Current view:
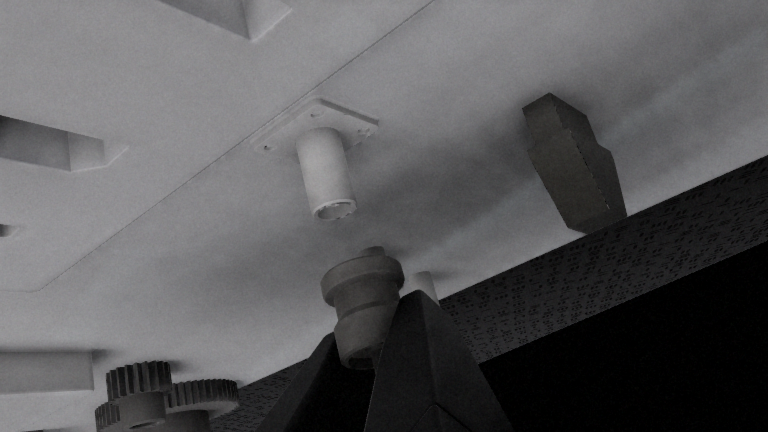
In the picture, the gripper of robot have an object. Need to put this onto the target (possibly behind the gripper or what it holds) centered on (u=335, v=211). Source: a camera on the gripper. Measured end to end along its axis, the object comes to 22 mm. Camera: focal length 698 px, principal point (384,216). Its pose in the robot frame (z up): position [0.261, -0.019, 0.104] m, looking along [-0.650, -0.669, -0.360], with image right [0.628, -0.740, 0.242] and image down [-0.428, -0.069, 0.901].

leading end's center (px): (360,274)
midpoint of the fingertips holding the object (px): (390,319)
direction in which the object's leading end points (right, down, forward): [-0.24, -0.84, 0.48]
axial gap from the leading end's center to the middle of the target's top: 11 mm
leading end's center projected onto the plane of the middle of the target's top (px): (346,215)

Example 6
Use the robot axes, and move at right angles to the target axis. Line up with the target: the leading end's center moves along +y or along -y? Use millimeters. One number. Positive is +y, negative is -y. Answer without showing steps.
3

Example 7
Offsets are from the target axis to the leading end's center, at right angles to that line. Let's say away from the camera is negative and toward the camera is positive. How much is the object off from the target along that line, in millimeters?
-3 mm

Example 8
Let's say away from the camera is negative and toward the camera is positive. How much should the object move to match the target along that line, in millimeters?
+3 mm

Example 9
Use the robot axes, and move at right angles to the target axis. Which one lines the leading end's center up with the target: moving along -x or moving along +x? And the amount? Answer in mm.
1 mm +x

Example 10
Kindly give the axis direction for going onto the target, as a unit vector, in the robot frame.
[0.00, 0.00, -1.00]

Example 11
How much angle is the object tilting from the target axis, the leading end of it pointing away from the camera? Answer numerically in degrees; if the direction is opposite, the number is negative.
7.6

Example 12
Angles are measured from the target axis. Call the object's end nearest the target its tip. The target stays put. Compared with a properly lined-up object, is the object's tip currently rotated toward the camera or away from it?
The tip is rotated 7.6° away from the camera.

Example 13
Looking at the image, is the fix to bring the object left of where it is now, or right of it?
The fix is to bring it left.

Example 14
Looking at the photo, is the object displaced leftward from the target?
No

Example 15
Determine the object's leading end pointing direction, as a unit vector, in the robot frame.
[-0.10, -0.09, -0.99]

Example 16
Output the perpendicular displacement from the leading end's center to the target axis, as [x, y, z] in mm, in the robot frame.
[1.0, 3.2, 0.0]
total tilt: 7.6°
